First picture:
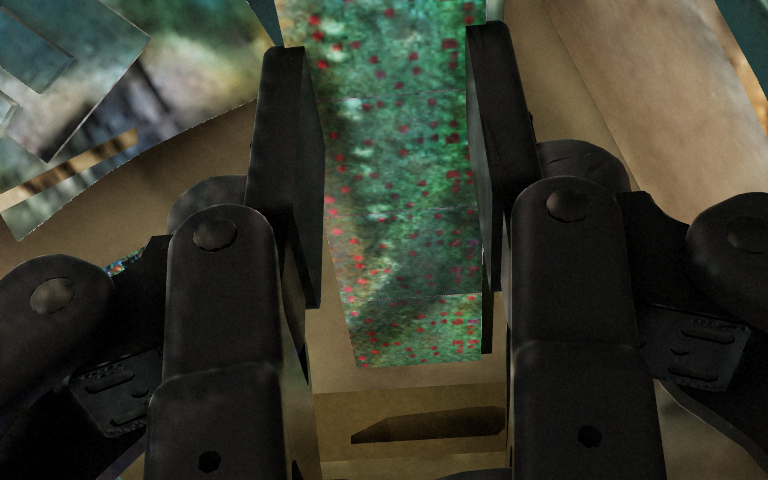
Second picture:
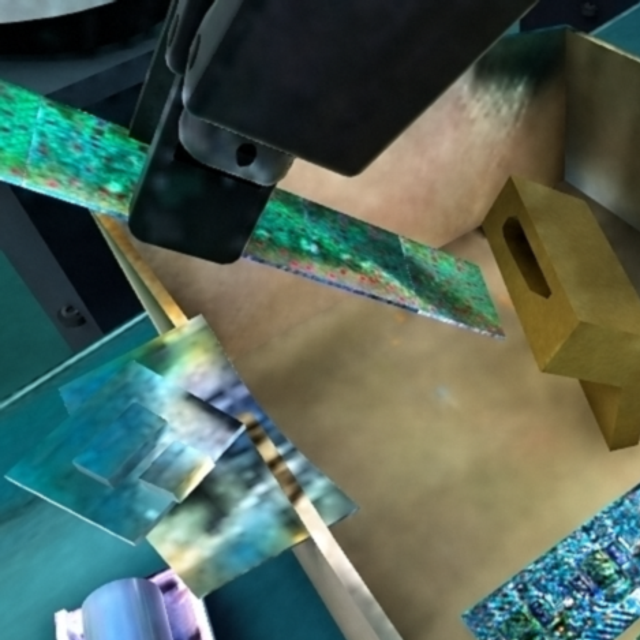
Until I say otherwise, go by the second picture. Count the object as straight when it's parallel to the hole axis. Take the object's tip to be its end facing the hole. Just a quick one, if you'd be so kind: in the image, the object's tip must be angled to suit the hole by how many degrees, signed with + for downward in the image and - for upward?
-5°
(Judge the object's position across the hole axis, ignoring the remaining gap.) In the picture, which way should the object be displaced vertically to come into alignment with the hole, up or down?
Up
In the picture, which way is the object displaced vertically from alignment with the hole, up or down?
Down
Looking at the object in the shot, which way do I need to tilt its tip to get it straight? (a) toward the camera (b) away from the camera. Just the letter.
a
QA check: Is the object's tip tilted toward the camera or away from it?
The tip is tilted 4° away from the camera.
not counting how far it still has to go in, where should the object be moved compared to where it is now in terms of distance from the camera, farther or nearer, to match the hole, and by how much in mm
nearer, 9.5 mm
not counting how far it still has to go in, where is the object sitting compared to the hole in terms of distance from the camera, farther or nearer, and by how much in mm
farther, 9.5 mm
